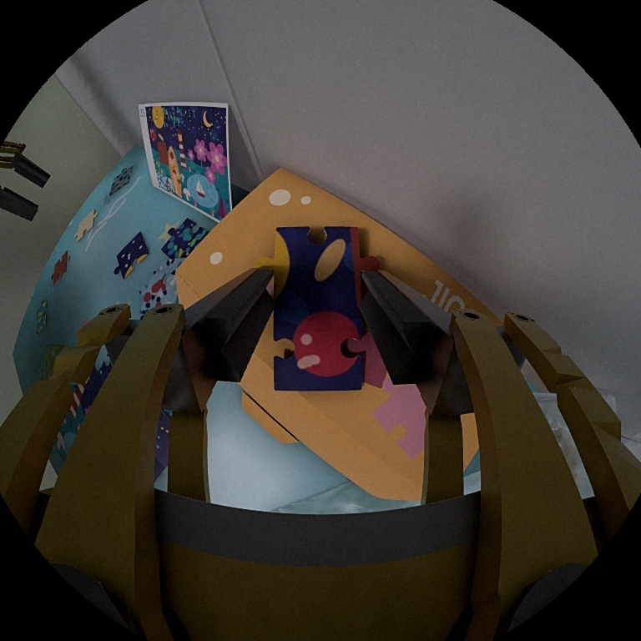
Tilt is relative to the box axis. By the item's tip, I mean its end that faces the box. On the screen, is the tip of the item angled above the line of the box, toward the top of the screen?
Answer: Yes
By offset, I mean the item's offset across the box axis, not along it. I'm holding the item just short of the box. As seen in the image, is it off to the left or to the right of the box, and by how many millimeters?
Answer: To the left, 21.8 mm
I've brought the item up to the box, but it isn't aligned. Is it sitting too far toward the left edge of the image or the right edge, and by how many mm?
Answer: The left edge, 21.8 mm
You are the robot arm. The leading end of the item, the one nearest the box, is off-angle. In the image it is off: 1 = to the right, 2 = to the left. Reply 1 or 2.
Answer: 2
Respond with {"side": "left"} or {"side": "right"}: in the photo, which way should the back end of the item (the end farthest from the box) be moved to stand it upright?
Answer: {"side": "left"}
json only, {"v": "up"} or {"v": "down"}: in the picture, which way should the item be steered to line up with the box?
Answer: {"v": "down"}
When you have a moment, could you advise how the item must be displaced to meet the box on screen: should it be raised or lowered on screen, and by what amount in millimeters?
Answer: Lowered, 1.4 mm
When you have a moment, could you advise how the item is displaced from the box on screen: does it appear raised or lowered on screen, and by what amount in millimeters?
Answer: Raised, 1.4 mm
